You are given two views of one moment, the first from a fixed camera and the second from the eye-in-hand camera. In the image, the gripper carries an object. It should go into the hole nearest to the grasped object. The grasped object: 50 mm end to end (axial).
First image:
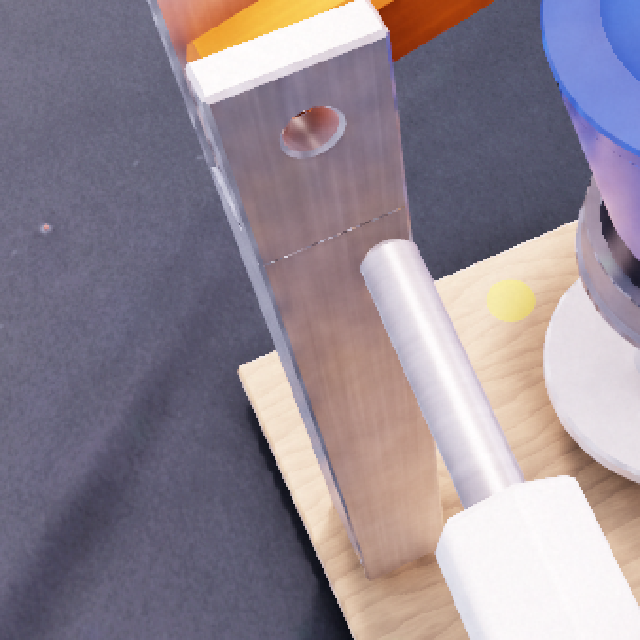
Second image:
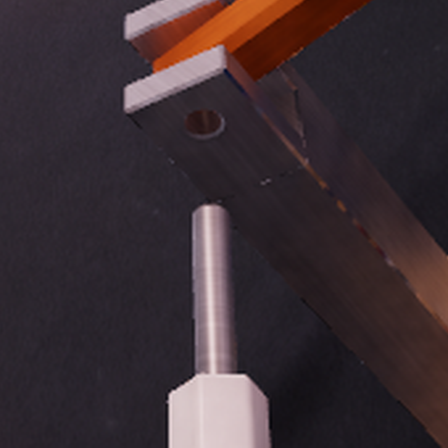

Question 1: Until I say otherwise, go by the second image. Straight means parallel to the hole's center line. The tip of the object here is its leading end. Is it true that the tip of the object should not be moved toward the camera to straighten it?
Yes
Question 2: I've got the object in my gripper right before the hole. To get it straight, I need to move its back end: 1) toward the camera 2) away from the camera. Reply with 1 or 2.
1
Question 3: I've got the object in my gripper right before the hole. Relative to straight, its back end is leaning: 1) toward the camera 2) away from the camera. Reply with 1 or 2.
2
